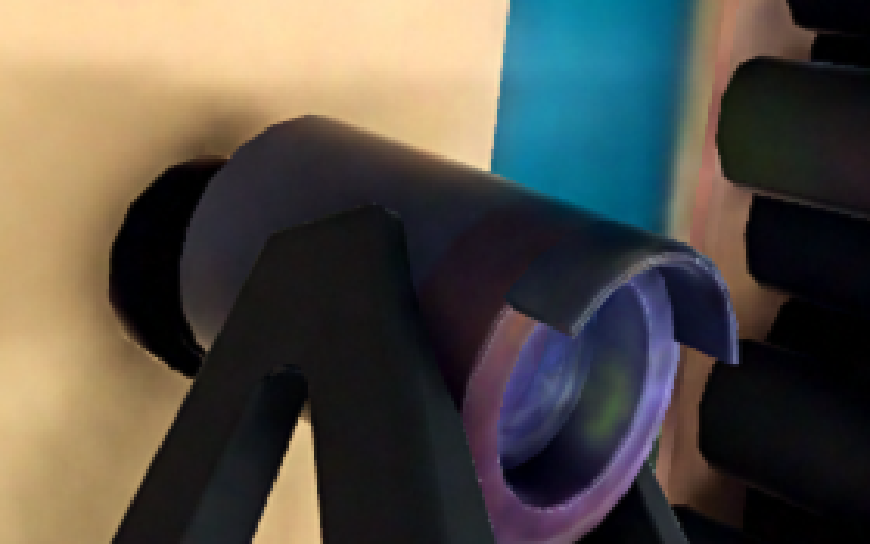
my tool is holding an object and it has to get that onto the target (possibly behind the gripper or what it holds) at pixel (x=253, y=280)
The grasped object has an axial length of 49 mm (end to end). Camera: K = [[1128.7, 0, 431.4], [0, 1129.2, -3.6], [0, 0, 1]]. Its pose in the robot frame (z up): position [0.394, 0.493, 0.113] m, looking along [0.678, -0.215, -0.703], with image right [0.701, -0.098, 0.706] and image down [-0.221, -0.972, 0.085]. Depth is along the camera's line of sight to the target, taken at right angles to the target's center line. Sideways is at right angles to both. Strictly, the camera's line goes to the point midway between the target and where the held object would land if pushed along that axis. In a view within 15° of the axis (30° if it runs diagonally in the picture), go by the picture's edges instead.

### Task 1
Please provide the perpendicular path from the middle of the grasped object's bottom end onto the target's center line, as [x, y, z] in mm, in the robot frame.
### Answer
[-5.0, -3.0, 0.0]

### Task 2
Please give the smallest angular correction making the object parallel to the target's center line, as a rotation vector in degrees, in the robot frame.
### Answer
[-3, 3, 0]

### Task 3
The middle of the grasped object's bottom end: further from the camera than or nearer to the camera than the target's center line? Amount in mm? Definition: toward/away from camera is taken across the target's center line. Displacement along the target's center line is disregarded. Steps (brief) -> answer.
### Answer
Leading end at (293, 243), target at (253, 280)
Gap along the axis ≈ 1.6 mm
Pushed straight on, it lands at (285, 239)
Its miss has a component of 13.4 px further from the camera
Scale that way ≈ 6.59 px/mm
Offset = 13.4 / 6.59 = 2.0 mm
Answer: Further, 2.0 mm

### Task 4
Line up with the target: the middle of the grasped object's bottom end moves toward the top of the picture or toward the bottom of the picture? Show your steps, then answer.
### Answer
Leading end at (293, 243), target at (253, 280)
Gap along the axis ≈ 1.6 mm
Pushed straight on, it lands at (285, 239)
Its miss has a component of 49.3 px toward the top of the picture
Scale that way ≈ 9.02 px/mm
Offset = 49.3 / 9.02 = 5.5 mm
Answer: Down

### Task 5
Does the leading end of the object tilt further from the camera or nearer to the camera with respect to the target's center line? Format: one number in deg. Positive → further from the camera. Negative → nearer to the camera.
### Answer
0

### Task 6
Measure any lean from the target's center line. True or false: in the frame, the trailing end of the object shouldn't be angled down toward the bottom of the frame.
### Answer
True

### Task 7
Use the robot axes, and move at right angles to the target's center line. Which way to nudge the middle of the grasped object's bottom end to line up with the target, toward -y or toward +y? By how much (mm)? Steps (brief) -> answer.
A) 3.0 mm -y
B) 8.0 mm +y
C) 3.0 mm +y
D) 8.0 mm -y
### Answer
Move toward the bottom of the picture ≈ 5.5 mm, along [-0.63, -0.78, 0.00]
Move further from the camera ≈ -2.0 mm, along [0.78, -0.63, 0.00]
y: 5.5 × -0.78 + -2.0 × -0.63 = -3.0 mm
Answer: A

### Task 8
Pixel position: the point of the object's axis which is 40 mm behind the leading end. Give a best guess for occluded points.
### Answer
(555, 379)

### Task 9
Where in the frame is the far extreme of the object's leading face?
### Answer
(378, 280)

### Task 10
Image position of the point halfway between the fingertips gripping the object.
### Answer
(428, 262)

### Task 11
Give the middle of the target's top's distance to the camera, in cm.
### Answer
13.4 cm

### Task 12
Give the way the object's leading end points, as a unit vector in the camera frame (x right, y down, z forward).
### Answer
[-0.67, -0.15, 0.72]

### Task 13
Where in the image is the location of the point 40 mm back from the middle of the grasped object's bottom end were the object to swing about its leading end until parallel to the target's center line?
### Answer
(568, 348)
